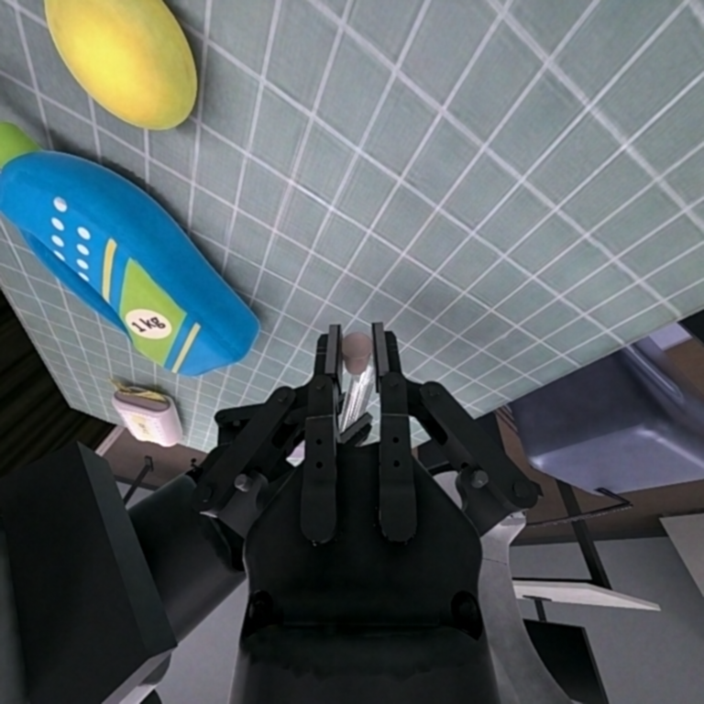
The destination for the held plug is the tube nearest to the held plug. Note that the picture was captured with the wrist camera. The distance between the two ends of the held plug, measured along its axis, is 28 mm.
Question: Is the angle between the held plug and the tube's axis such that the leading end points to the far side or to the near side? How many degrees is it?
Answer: 13 degrees to the far side
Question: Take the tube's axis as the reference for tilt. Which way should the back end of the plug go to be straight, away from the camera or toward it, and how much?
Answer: Away from the camera, 13 degrees.
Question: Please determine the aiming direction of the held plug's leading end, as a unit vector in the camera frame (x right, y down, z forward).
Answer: [0.00, 0.51, 0.86]
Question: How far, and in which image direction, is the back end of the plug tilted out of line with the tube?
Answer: 5° to the left
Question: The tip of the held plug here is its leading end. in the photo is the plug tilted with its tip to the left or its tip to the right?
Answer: right
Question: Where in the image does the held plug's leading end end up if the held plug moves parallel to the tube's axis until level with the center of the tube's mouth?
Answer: [355, 370]
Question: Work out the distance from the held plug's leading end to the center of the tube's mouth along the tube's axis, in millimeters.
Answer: 5
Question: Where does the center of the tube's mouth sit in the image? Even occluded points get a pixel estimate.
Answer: [363, 373]
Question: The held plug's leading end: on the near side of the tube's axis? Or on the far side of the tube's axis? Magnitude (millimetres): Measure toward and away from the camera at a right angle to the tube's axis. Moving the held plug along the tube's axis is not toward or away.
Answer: 1 mm to the far side
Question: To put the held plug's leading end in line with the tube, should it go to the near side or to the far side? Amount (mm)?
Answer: 1 mm to the near side
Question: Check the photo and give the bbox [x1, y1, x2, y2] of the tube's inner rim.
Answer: [352, 364, 375, 383]
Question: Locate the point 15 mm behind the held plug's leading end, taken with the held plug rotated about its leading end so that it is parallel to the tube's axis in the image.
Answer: [359, 351]
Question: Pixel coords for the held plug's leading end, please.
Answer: [356, 365]
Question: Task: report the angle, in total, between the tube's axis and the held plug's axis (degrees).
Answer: 14
